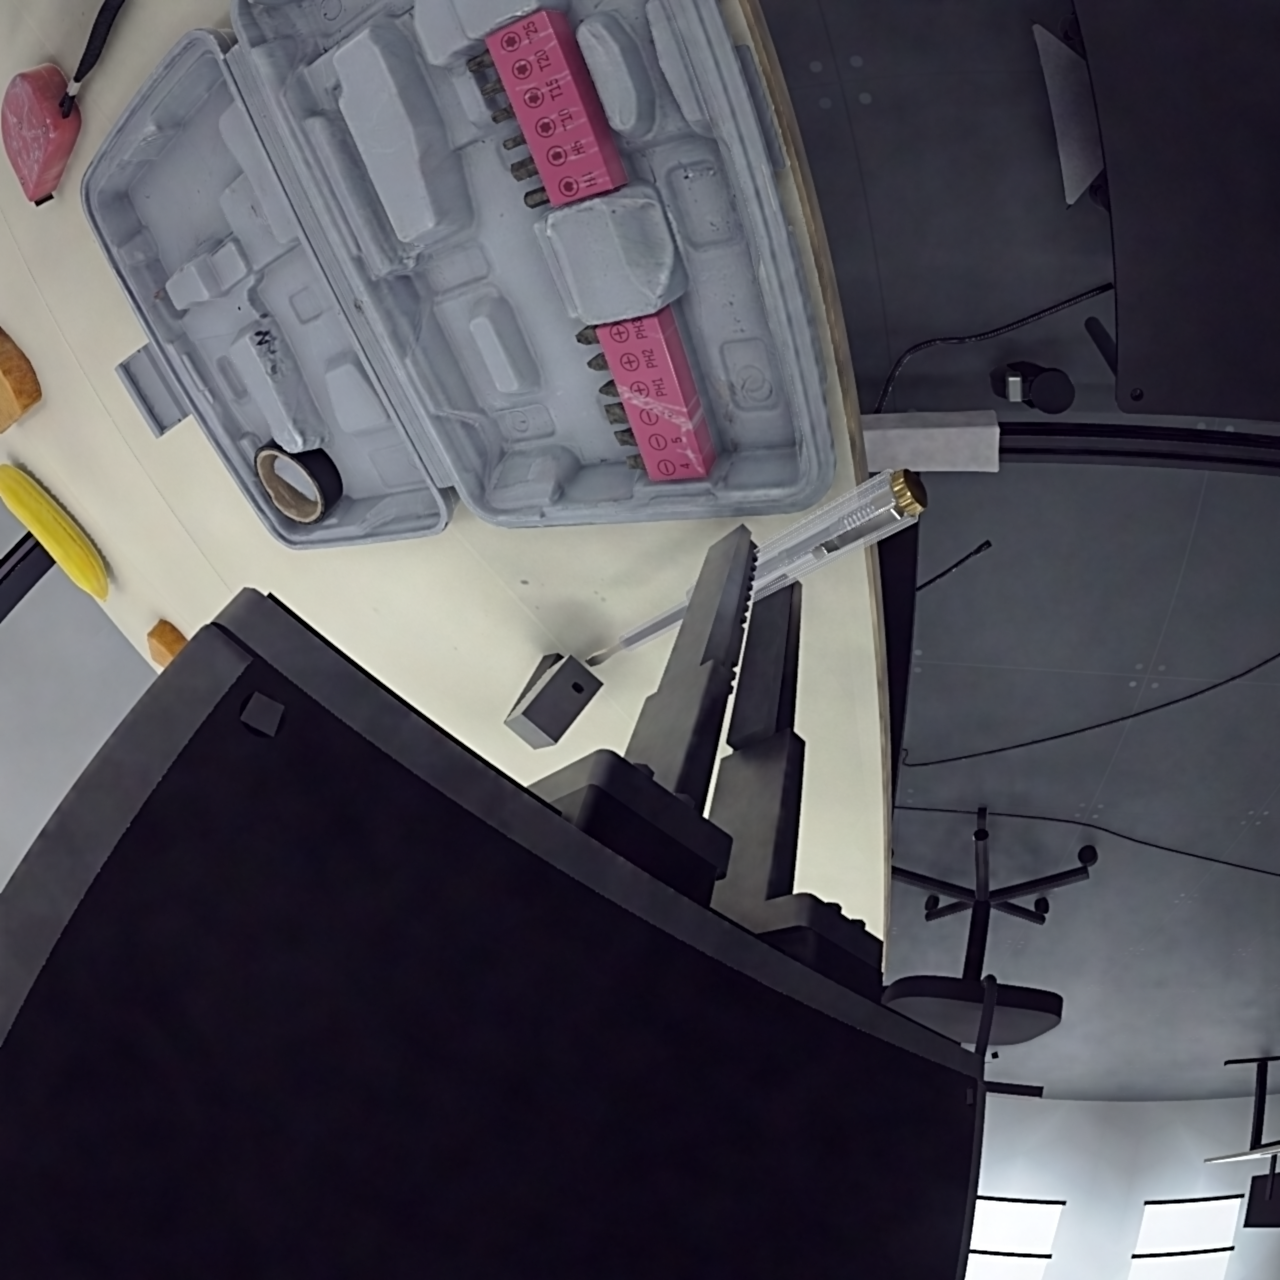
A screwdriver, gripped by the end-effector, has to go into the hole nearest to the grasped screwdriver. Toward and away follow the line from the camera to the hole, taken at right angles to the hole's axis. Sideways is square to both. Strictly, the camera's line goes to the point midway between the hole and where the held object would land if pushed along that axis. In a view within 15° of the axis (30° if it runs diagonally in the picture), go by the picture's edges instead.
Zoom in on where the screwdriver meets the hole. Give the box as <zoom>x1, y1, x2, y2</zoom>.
<zoom>540, 620, 640, 720</zoom>
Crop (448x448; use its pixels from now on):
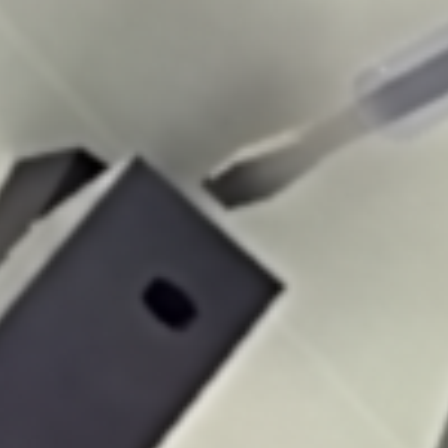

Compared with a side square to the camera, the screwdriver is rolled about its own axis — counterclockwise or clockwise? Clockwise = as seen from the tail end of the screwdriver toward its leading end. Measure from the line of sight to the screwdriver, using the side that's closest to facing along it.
Counterclockwise

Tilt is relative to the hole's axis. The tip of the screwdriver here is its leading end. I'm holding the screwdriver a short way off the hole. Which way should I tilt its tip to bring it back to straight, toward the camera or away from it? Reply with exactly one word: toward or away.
away

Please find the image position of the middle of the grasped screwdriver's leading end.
[215, 196]

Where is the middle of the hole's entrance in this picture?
[170, 304]

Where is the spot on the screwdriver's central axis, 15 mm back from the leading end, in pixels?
[322, 138]

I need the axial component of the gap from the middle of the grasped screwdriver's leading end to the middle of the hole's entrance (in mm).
15.8

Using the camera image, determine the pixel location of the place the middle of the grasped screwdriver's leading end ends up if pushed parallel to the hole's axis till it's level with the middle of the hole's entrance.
[162, 228]

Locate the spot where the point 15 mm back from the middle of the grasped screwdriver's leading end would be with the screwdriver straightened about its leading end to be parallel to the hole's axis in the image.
[271, 162]
